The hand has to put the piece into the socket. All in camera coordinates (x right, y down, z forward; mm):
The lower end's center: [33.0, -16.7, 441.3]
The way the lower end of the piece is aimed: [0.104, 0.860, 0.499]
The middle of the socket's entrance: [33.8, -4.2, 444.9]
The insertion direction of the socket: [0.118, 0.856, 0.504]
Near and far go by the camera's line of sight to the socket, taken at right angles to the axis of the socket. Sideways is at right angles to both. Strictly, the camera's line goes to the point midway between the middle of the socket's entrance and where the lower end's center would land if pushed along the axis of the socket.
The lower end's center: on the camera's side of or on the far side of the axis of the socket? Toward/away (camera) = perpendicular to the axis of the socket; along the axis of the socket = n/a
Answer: far side
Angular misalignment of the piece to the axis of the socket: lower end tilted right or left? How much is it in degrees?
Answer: left, 1 deg
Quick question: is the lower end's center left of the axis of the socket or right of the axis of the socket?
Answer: right
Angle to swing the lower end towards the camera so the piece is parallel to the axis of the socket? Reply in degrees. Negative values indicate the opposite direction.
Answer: 0
